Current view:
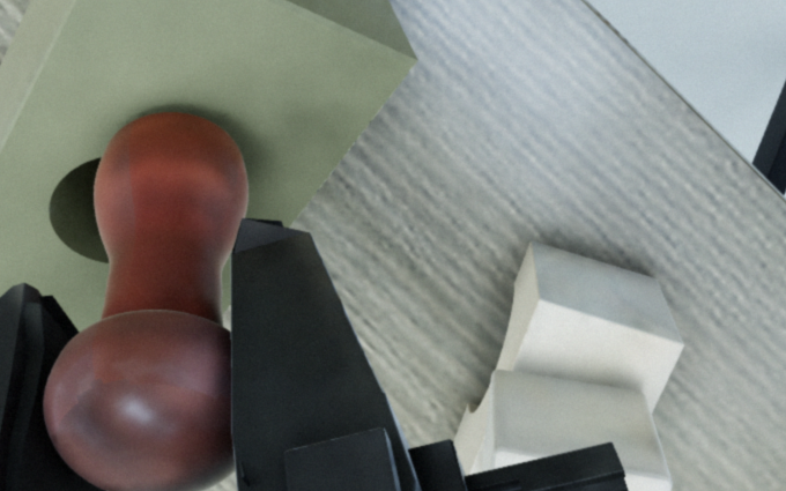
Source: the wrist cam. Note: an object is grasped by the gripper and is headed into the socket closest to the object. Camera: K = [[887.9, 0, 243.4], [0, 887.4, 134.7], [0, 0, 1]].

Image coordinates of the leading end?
x=173, y=166
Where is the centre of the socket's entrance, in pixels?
x=124, y=212
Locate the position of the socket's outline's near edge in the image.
x=120, y=154
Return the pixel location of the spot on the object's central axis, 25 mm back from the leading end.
x=165, y=275
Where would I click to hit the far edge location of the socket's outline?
x=127, y=264
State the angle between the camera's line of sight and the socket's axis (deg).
42
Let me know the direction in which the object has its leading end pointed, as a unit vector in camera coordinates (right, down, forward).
[-0.02, -0.61, 0.79]
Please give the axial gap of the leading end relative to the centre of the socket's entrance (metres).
0.002
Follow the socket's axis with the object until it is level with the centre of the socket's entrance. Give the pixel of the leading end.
x=172, y=158
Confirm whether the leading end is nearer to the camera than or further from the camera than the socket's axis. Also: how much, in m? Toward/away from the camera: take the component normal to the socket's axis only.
0.012 m nearer
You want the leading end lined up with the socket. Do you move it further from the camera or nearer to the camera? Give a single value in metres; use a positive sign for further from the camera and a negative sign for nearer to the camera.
0.012
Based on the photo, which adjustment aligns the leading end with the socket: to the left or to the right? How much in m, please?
0.009 m left
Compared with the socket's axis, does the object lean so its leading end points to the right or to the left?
Right
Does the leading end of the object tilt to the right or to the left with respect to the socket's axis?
Right
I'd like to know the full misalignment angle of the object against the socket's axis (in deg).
5
